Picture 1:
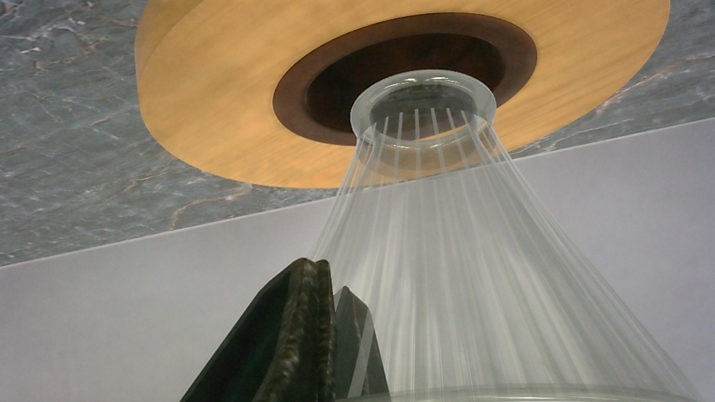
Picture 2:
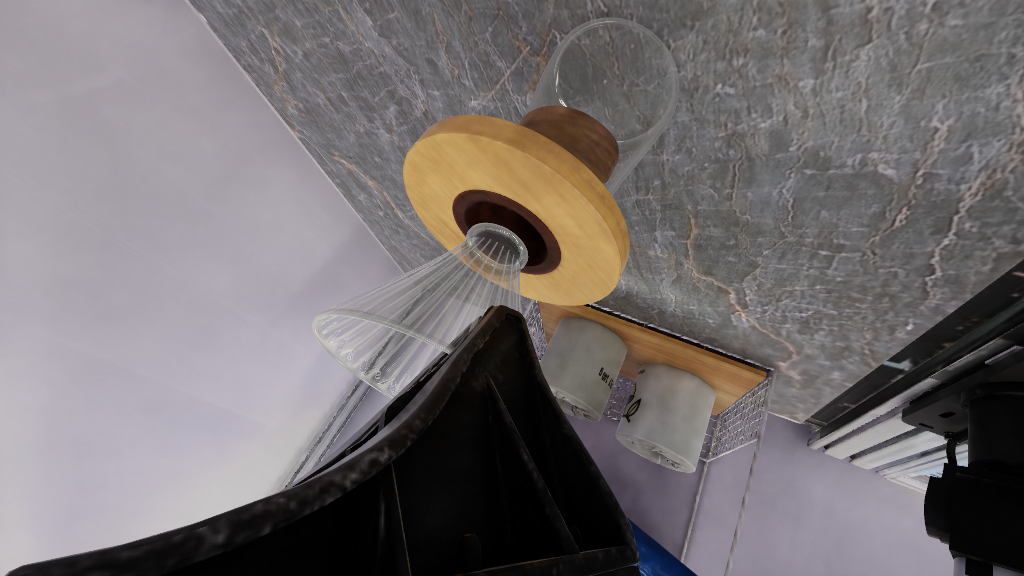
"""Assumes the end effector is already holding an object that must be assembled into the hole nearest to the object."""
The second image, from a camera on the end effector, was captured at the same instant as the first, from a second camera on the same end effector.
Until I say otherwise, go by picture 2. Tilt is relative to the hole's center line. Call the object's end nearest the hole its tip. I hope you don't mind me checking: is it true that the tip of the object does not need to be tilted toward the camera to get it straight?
No
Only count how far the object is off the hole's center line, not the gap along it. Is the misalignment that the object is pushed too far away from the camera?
Yes
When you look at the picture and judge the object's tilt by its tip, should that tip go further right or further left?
The tip should go further right.
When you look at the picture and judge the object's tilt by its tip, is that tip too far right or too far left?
The tip is too far left.
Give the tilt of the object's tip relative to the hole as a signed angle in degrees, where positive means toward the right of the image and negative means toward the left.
-3°
